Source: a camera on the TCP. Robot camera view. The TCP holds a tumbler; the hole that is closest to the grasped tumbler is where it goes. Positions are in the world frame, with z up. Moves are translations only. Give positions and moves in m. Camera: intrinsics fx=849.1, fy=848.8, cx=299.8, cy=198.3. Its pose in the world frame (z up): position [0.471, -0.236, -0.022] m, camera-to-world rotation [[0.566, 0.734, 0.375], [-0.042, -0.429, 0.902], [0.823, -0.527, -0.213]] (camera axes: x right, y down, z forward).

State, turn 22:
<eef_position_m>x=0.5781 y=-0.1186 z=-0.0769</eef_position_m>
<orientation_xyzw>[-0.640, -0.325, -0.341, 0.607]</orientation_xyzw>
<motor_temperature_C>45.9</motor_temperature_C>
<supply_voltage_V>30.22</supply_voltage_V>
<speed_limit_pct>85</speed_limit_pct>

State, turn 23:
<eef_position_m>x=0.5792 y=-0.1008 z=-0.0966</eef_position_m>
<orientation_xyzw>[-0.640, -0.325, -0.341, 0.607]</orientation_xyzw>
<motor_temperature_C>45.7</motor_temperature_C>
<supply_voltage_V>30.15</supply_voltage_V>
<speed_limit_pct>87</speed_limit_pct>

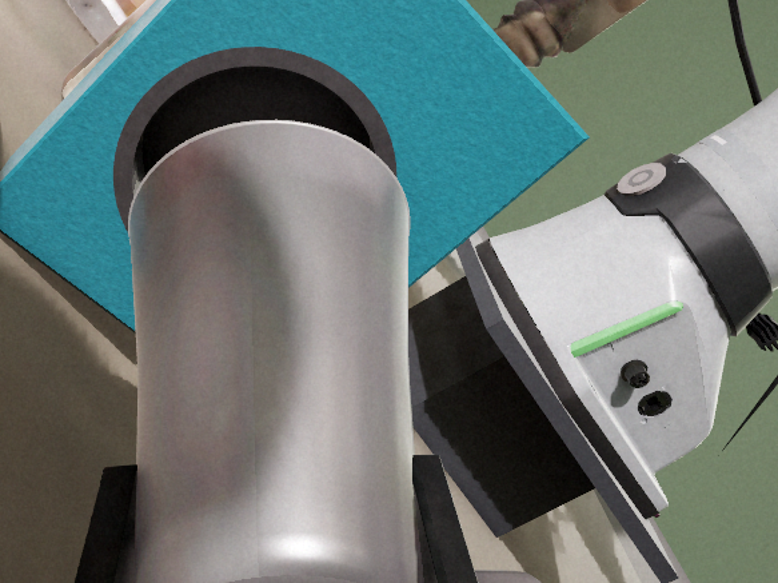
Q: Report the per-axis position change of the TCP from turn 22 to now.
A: x=0.0011 y=0.0178 z=-0.0197

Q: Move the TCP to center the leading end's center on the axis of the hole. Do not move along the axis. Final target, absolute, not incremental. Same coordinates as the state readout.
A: x=0.5796 y=-0.1008 z=-0.1019

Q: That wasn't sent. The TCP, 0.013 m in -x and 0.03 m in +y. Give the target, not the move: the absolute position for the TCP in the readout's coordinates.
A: x=0.5662 y=-0.0708 z=-0.0966
